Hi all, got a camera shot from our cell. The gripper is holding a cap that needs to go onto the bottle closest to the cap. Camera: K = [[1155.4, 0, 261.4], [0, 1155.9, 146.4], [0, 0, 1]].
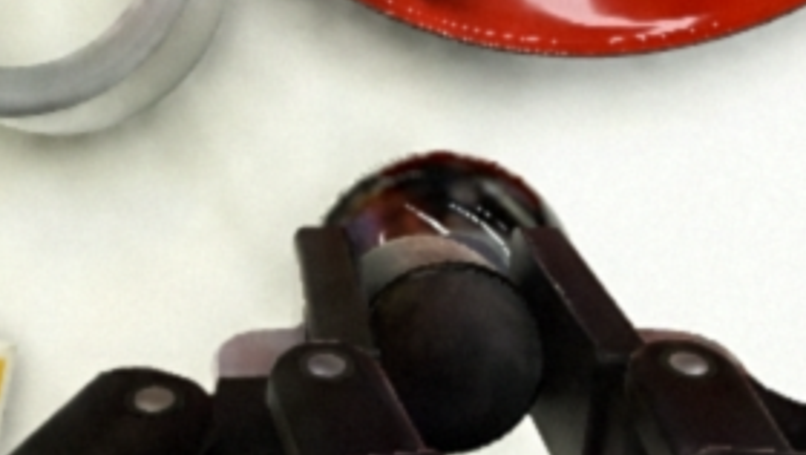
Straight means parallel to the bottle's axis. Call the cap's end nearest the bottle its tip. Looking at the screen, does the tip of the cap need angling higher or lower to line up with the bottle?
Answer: Lower
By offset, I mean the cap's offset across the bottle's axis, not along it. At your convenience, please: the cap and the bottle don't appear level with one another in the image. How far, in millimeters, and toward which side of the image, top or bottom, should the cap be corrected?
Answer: Toward the top, 2.3 mm
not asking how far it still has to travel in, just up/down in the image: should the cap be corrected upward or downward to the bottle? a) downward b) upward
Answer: b
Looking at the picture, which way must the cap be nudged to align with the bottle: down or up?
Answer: Up
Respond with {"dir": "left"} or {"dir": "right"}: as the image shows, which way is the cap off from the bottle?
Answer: {"dir": "left"}
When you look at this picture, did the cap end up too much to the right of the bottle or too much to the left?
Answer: left
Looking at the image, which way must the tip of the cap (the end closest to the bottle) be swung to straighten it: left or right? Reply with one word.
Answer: right
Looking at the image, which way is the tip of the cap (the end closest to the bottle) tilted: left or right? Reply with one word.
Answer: left
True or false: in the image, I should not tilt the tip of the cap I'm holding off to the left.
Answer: True
